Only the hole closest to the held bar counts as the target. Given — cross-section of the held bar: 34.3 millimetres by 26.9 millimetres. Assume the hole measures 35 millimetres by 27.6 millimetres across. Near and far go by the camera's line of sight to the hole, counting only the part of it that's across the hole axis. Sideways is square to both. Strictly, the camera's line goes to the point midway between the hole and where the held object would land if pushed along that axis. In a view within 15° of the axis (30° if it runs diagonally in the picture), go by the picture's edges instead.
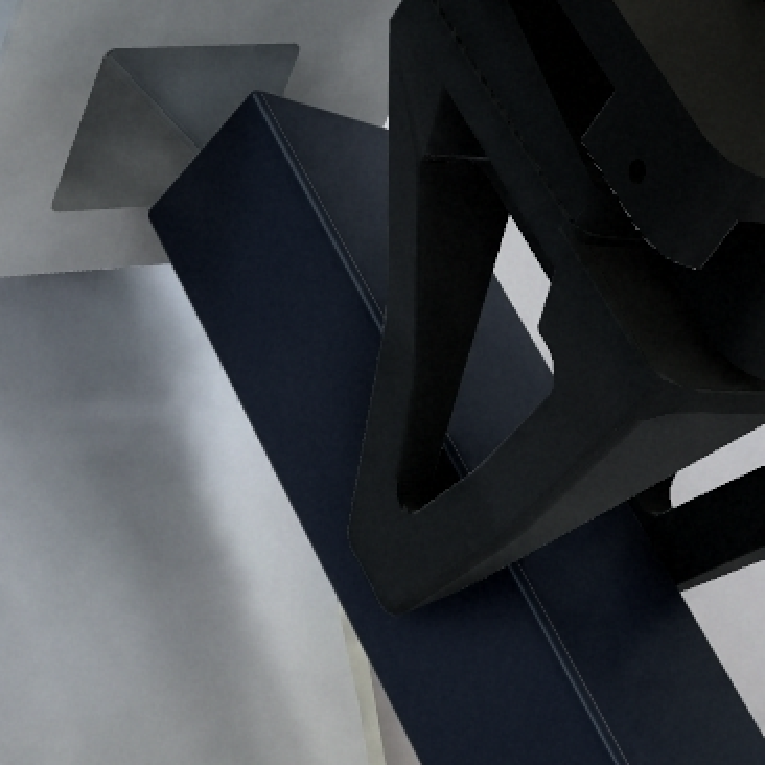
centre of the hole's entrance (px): x=176, y=127
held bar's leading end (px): x=279, y=172
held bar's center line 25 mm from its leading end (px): x=347, y=296
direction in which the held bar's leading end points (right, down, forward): [-0.32, -0.74, 0.59]
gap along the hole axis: 6.2 mm
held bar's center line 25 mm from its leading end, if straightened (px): x=375, y=271
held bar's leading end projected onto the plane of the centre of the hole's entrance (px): x=257, y=148
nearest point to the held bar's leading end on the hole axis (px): x=198, y=151
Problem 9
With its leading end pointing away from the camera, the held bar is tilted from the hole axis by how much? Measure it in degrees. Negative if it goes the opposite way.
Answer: -1
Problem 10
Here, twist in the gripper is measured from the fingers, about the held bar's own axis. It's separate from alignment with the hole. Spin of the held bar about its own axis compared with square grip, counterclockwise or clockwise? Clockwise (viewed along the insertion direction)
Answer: clockwise
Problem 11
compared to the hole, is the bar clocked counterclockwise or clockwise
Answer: clockwise
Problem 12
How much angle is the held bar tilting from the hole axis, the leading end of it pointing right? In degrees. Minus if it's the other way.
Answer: 12
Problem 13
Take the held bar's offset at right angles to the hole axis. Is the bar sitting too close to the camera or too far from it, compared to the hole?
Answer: Too far
